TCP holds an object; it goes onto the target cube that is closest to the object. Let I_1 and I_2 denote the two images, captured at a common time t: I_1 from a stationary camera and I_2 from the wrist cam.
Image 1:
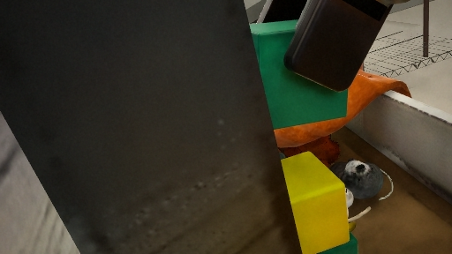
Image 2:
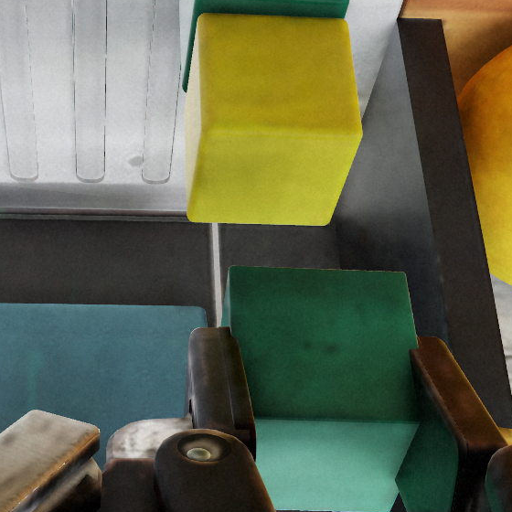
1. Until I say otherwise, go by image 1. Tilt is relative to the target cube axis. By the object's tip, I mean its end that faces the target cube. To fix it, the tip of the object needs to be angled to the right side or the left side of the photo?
It needs to be angled to the right side.
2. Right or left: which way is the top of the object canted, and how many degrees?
Right, 8 degrees
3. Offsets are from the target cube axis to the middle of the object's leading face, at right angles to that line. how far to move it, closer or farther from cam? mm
farther, 3 mm
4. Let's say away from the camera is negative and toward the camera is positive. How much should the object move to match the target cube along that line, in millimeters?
-3 mm
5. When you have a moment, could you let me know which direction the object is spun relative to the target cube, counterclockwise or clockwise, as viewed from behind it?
Counterclockwise
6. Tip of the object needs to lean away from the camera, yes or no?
Yes
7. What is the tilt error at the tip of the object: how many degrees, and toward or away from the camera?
5° toward the camera
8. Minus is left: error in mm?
2 mm
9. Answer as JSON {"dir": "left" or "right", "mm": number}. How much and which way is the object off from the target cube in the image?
{"dir": "right", "mm": 2}
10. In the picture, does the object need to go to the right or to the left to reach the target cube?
It needs to go to the left.
